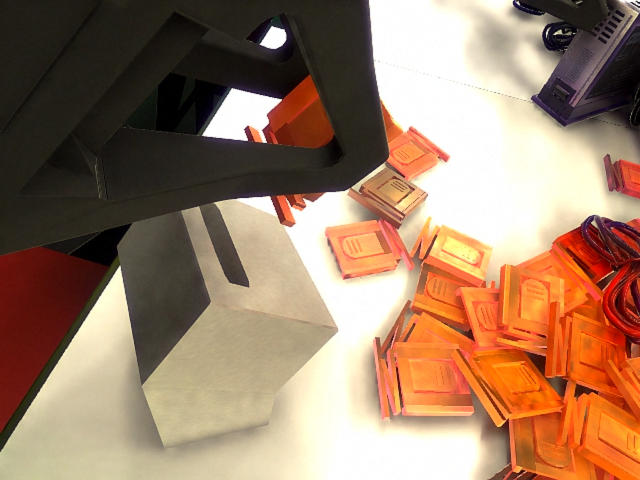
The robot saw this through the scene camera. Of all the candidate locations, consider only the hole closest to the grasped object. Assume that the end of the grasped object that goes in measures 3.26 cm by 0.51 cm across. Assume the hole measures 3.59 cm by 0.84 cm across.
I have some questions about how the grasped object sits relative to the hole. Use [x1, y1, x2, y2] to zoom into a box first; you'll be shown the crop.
[110, 20, 420, 330]
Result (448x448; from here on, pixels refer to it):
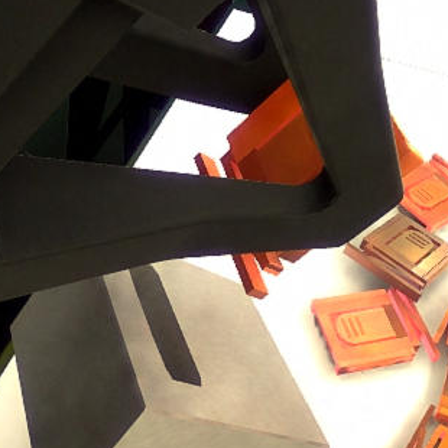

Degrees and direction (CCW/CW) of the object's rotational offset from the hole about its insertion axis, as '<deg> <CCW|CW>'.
8 CCW

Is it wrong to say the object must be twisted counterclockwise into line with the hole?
Yes

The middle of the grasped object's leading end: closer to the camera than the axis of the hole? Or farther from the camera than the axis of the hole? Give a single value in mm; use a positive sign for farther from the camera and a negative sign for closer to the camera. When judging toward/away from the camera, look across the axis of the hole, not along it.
-1.1

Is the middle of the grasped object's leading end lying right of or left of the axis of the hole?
Left

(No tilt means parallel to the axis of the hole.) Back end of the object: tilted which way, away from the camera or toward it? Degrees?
Toward the camera, 6°
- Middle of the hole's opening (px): (161, 317)
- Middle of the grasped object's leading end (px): (225, 225)
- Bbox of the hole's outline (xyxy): [126, 257, 201, 384]
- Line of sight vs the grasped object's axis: 66 degrees
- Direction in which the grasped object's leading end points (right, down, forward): [-0.74, 0.54, 0.40]
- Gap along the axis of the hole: 23.5 mm
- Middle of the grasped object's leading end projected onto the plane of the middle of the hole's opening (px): (154, 315)
